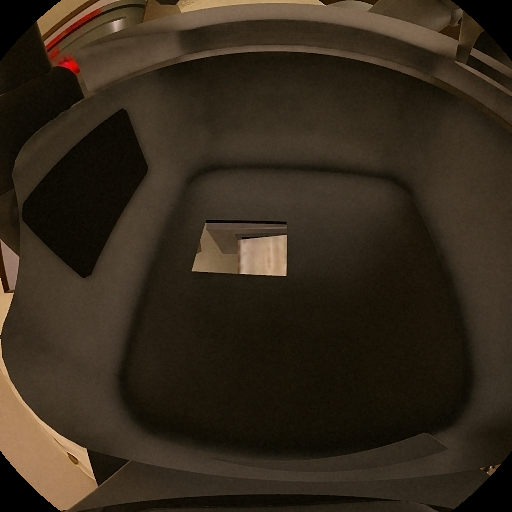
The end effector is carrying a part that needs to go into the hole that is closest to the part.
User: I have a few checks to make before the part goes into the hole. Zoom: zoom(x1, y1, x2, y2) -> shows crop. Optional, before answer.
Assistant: zoom(200, 150, 370, 320)
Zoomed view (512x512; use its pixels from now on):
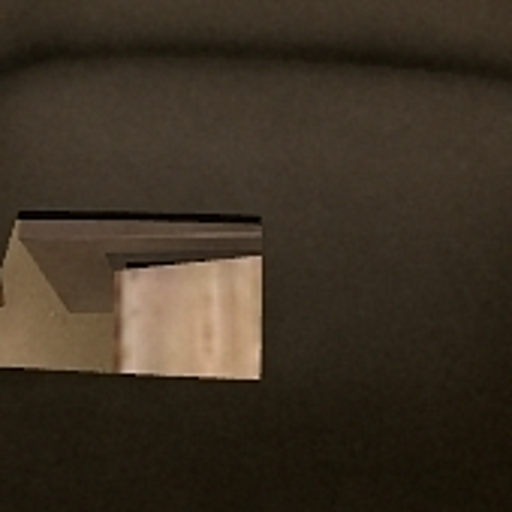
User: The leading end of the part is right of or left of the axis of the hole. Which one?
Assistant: Right
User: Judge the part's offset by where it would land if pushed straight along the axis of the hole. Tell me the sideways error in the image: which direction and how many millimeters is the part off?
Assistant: Right, 3 mm
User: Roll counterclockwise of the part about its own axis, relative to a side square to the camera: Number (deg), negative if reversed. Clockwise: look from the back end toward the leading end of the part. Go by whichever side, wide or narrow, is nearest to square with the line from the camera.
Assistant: 9
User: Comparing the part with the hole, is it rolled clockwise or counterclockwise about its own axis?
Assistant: Counterclockwise
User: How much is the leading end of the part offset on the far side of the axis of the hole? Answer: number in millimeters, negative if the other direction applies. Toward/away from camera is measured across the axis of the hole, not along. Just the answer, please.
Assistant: -3
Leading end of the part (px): (230, 286)
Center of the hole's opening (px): (216, 279)
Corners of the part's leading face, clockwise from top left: (114, 271), (324, 250), (329, 299), (157, 314)
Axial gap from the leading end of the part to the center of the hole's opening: 3 mm
